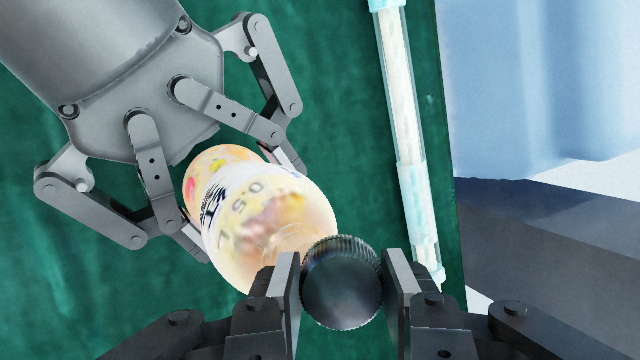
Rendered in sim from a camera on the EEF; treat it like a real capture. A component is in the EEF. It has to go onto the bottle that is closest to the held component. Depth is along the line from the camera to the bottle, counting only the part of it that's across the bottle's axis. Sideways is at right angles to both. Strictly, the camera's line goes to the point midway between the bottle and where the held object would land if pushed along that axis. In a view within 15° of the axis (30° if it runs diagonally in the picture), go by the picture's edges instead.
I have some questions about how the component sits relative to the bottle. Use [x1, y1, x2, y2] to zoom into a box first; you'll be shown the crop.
[260, 190, 430, 360]
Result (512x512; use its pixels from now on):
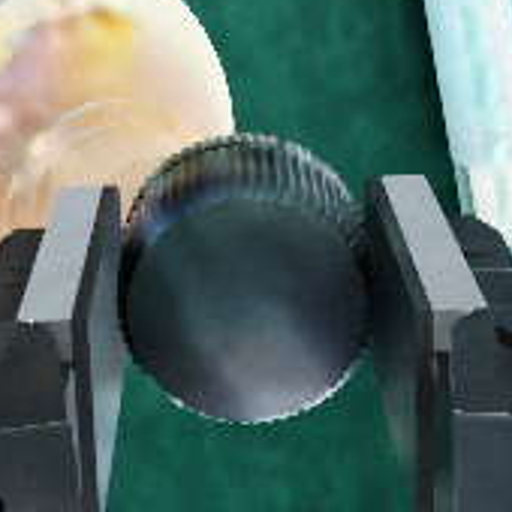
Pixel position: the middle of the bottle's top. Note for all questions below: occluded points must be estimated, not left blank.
(159, 249)
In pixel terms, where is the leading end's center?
(243, 248)
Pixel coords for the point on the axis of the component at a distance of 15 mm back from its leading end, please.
(246, 303)
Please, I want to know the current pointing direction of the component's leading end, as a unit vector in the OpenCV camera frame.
[0.02, -0.20, 0.98]
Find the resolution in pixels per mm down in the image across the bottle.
8.0
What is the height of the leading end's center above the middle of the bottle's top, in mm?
9 mm
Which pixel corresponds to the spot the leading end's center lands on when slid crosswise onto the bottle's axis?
(185, 275)
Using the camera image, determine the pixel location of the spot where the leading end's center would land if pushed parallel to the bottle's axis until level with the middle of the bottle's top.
(214, 223)
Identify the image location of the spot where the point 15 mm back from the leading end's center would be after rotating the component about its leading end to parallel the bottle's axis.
(299, 296)
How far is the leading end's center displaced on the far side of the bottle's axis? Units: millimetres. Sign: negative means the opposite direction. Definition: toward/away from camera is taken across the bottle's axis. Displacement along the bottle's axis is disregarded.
4
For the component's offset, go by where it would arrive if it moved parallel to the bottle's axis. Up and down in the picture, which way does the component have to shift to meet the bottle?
Down
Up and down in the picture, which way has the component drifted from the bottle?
Up
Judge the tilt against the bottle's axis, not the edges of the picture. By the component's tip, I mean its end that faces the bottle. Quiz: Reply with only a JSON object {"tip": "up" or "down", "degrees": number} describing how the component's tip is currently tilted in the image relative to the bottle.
{"tip": "up", "degrees": 17.7}
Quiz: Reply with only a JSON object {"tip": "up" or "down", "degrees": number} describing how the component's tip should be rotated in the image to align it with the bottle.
{"tip": "down", "degrees": 17.7}
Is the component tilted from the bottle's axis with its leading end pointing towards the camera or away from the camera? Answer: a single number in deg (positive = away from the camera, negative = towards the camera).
15.6
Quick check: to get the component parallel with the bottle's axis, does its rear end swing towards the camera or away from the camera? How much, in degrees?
away, 15.6 deg
